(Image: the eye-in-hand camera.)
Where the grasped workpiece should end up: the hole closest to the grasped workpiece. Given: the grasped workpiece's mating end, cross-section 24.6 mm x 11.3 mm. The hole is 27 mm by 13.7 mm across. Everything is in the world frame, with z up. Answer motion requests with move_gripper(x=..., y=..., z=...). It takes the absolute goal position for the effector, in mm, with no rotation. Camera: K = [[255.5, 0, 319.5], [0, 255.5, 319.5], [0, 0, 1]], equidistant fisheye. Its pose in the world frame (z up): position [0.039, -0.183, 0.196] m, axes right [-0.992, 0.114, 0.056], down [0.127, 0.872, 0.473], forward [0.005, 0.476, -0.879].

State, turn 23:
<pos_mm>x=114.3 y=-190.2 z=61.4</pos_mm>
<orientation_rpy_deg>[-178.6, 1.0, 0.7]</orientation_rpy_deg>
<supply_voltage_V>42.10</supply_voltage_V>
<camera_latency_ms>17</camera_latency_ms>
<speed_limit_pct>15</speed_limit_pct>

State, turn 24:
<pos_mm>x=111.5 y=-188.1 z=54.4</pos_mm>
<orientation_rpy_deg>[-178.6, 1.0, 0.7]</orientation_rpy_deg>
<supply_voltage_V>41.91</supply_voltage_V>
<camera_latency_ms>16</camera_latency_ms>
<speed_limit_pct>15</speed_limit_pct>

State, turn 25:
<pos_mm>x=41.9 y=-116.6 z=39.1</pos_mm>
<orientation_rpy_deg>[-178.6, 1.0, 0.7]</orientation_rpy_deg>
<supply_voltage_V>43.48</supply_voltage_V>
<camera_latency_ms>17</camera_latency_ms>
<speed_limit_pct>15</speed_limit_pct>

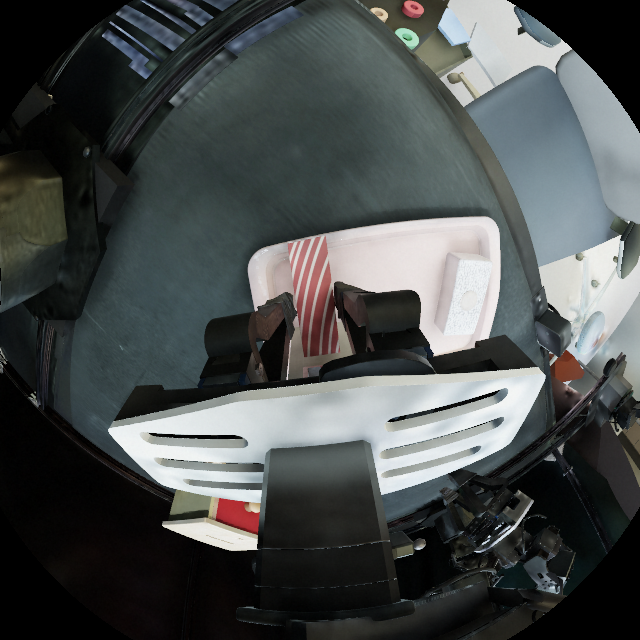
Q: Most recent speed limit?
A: 15%
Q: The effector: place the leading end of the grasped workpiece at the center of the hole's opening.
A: move_gripper(x=39.5, y=-110.4, z=53.3)
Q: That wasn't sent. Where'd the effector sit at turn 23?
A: x=114.3 y=-190.2 z=61.4
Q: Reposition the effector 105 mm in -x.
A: move_gripper(x=-63.1, y=-116.6, z=39.1)
